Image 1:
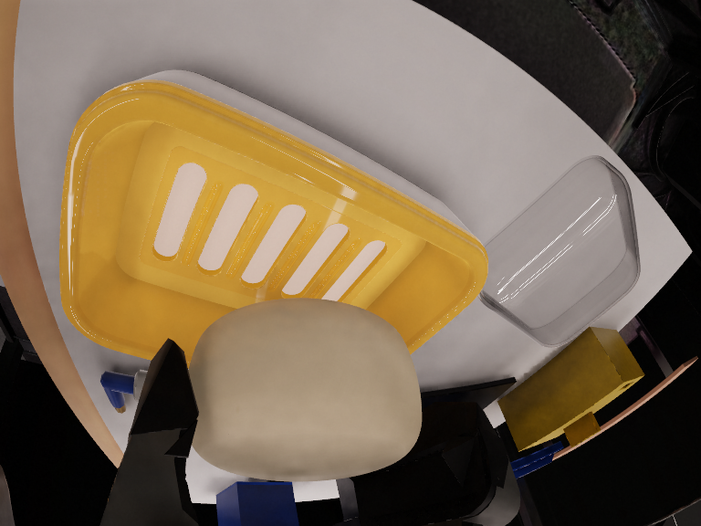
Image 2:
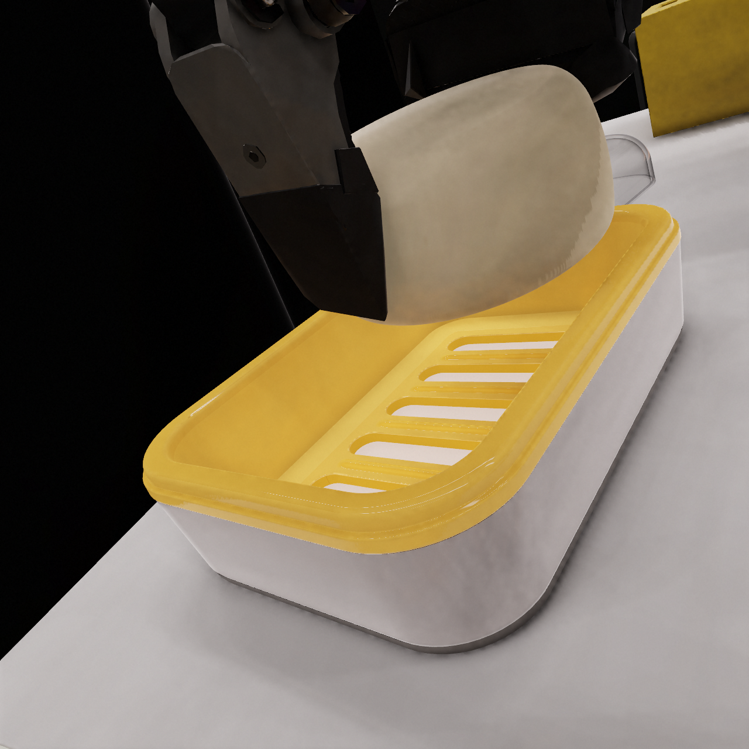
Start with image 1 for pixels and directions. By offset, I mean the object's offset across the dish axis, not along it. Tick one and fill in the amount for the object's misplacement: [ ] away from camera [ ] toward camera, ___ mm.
Away from camera, 16.0 mm
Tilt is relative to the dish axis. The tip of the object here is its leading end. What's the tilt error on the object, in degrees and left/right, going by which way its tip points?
5.7° right
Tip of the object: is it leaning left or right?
Right.
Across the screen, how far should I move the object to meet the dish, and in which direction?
6.9 mm to the left
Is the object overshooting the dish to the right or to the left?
right
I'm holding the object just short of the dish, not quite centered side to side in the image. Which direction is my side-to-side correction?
Leftward.
